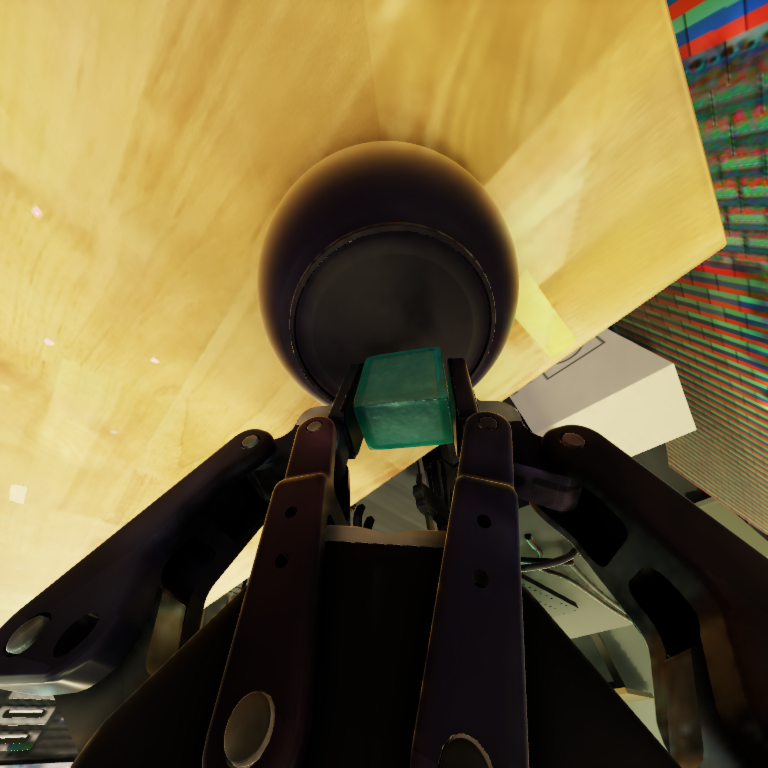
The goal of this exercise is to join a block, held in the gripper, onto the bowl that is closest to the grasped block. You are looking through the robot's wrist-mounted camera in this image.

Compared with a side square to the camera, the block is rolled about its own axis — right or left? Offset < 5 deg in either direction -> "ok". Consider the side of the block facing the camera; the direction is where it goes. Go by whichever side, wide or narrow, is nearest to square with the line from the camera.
left

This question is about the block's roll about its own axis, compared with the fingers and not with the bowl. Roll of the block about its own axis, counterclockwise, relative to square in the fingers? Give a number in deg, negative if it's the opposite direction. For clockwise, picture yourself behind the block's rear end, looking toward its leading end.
6.0

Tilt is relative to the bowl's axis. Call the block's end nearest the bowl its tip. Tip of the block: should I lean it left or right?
Left.

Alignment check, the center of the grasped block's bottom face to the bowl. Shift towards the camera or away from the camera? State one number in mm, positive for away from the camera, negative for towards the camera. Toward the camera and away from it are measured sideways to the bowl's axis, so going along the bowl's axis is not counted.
-7.0

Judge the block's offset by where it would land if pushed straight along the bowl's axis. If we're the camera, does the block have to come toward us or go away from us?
toward us

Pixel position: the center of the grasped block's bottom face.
(407, 373)

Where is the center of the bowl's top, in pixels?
(393, 340)

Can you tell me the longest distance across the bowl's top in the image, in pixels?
196

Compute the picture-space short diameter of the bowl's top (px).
181

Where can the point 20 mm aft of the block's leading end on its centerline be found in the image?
(405, 401)

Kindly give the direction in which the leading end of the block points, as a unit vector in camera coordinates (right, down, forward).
[0.10, -0.58, 0.80]

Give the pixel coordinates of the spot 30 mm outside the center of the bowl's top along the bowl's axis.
(398, 371)

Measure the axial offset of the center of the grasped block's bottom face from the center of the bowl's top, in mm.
22.1

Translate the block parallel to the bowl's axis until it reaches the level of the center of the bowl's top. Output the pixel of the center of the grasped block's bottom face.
(402, 351)

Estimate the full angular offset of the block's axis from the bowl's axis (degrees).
8.7
